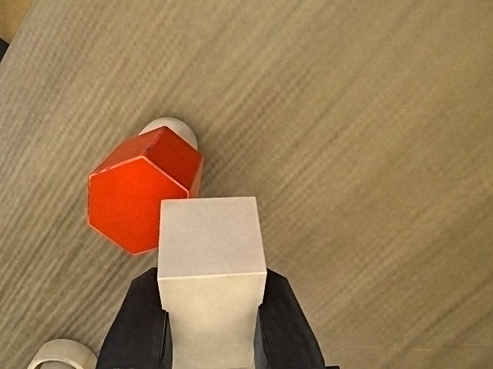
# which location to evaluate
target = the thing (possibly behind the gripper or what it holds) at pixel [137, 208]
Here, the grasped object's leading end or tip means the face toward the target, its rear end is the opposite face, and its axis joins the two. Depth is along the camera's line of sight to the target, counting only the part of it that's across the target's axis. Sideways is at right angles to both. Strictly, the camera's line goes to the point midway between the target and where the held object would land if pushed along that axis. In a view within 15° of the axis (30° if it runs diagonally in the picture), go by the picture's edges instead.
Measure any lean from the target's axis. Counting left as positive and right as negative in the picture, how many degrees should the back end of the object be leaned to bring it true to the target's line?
16°
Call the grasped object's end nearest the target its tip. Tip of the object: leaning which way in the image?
Left
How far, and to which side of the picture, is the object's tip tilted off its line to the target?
16° to the left
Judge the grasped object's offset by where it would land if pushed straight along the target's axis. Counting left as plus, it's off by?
-32 mm
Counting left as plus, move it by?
32 mm
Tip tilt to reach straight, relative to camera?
17° away from the camera.
